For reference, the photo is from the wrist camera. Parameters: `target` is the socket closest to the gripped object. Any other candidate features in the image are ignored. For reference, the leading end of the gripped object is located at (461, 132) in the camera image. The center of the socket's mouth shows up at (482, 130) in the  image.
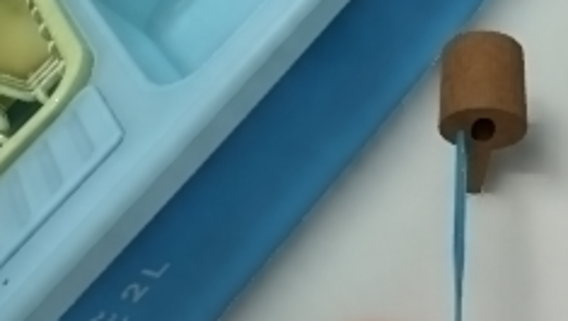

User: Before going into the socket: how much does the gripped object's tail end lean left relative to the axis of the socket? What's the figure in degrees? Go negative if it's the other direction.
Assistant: 0
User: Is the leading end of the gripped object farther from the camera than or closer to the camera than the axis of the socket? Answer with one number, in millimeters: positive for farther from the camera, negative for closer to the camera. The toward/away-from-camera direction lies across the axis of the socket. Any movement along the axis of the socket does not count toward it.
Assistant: -1.5
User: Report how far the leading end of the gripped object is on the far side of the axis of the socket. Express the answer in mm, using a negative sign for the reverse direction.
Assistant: -1.5
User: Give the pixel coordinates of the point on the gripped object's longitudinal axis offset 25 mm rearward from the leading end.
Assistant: (460, 197)
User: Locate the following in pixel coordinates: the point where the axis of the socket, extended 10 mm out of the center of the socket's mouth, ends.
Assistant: (483, 155)
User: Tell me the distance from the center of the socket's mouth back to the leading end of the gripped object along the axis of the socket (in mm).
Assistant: 1.6
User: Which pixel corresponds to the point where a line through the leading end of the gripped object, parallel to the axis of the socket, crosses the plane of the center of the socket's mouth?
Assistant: (461, 128)
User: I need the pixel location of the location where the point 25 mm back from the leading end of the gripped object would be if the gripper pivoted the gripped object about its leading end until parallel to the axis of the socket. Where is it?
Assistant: (460, 197)
